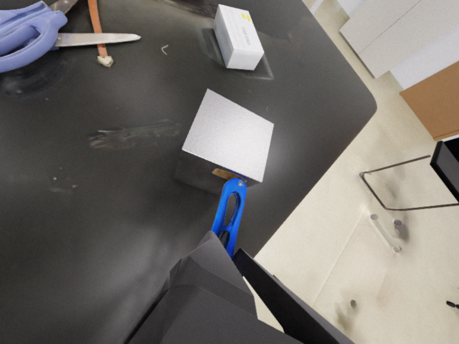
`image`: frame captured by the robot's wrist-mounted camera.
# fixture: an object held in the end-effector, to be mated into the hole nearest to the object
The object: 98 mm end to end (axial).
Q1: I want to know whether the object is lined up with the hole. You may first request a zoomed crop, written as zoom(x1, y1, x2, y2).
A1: zoom(180, 130, 290, 240)
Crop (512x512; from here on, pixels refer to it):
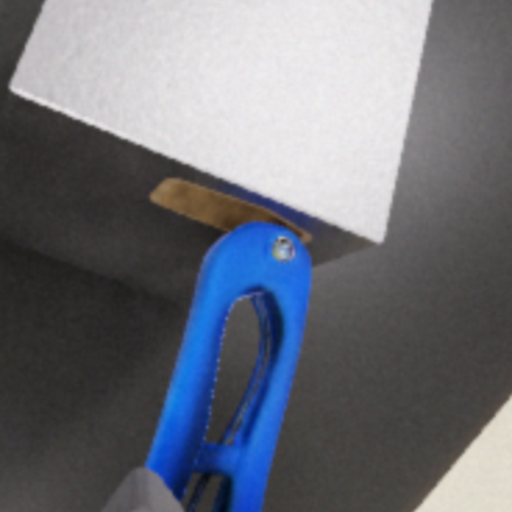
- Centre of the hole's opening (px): (233, 215)
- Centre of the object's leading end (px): (270, 228)
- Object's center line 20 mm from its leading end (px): (240, 344)
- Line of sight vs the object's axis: 72°
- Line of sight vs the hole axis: 70°
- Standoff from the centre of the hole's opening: 1 mm
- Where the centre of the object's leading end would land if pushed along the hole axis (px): (272, 220)
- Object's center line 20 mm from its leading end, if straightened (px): (240, 344)
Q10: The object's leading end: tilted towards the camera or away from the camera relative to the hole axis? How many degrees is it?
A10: 1° towards
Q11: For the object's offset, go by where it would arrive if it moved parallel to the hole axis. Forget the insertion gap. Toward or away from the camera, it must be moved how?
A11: Away from the camera
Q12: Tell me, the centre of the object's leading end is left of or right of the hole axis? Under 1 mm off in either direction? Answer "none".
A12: Right
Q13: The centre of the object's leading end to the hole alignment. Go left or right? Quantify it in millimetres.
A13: 7 mm left
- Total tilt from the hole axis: 2°
